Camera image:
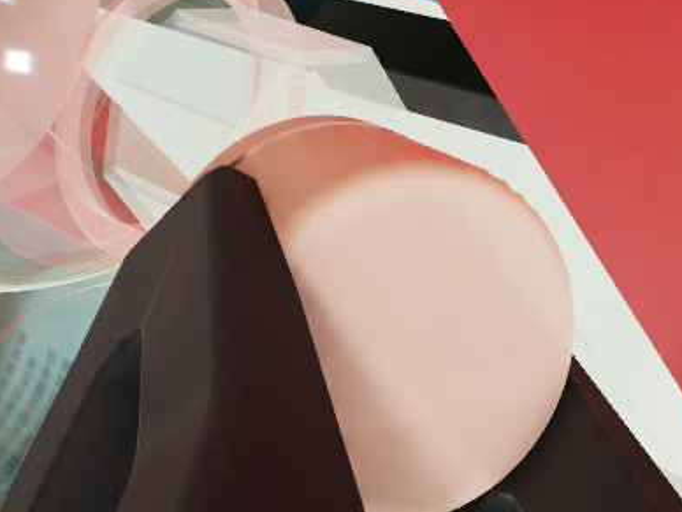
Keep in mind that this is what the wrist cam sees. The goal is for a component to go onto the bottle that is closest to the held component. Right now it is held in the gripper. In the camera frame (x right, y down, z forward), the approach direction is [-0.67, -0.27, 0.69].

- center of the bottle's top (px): (317, 168)
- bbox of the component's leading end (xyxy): [150, 115, 466, 446]
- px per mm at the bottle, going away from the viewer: 7.2
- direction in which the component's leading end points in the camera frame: [-0.36, -0.17, 0.92]
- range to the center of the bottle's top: 14.6 cm
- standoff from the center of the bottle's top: 8.0 mm
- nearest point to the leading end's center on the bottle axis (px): (380, 194)
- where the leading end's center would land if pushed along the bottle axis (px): (253, 254)
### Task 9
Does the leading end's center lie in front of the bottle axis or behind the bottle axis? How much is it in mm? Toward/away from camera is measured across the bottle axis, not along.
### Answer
in front, 3.3 mm
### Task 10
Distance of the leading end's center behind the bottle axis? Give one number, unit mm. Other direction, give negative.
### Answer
-3.3
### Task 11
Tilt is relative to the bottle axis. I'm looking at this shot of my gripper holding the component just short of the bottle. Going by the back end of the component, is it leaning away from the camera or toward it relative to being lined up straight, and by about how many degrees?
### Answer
Toward the camera, 23°
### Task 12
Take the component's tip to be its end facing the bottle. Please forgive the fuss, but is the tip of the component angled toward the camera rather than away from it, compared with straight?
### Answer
No
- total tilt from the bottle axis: 23 degrees
